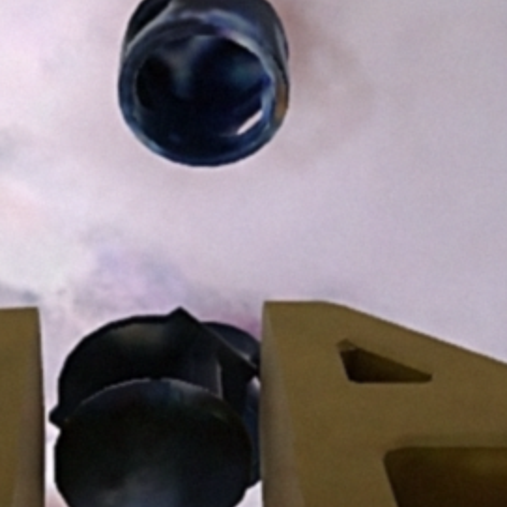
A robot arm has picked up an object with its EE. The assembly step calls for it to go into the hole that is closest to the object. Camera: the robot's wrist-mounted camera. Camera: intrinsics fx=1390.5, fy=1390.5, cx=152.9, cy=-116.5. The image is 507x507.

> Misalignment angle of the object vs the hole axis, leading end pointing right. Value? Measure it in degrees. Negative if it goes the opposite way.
-4
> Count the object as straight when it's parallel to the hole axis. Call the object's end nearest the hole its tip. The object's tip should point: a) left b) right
b
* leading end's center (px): (151,387)
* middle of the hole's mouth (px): (202,98)
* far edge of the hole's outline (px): (198,158)
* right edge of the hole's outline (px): (274,103)
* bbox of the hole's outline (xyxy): [132, 36, 273, 157]
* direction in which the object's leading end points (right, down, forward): [-0.02, -0.39, 0.92]
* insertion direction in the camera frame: [0.06, -0.40, 0.91]
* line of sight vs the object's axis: 43 degrees
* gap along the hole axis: 37.0 mm
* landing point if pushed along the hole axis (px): (175,98)
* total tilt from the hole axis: 4 degrees
